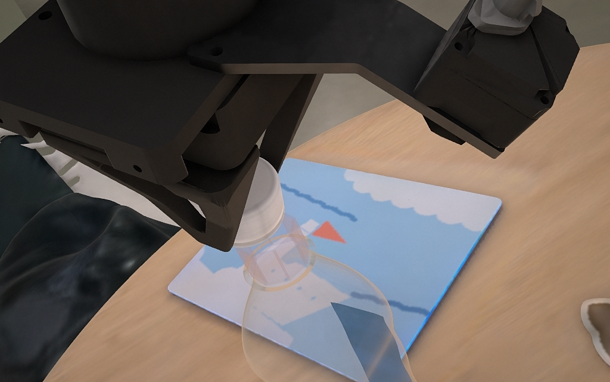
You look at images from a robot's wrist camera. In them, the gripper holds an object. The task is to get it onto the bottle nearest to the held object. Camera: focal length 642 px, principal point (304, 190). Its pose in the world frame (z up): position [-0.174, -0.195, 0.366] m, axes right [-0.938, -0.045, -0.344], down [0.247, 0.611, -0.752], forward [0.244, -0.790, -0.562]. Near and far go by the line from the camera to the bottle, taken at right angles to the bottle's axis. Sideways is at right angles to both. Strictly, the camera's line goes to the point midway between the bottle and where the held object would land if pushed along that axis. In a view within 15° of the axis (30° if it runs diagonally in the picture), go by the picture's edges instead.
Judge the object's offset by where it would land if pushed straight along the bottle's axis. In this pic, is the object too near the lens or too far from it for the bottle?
Too far
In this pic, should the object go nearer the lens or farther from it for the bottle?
Nearer
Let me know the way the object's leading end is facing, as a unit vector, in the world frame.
[0.26, -0.24, -0.94]
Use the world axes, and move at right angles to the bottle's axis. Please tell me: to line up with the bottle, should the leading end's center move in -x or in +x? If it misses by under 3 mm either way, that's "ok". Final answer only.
-x
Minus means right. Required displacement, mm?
-4.0 mm
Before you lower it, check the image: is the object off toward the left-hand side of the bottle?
Yes
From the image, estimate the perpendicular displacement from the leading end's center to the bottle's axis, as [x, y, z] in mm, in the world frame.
[-5.1, 1.7, 0.0]
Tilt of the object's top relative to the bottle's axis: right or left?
Right
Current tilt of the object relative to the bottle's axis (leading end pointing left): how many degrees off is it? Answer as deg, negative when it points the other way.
+7.9
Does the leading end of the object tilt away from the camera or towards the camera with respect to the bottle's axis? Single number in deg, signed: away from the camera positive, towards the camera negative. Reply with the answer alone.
+19.1
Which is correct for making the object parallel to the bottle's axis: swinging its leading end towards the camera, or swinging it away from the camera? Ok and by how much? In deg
Towards, 19.1°
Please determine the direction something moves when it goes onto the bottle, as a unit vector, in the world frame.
[0.00, 0.00, -1.00]
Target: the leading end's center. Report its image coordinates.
(245, 217)
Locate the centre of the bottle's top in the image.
(265, 233)
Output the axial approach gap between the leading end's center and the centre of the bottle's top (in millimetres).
9.1 mm
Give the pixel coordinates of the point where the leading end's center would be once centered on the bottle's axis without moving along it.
(256, 216)
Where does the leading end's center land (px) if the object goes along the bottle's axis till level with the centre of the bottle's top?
(254, 233)
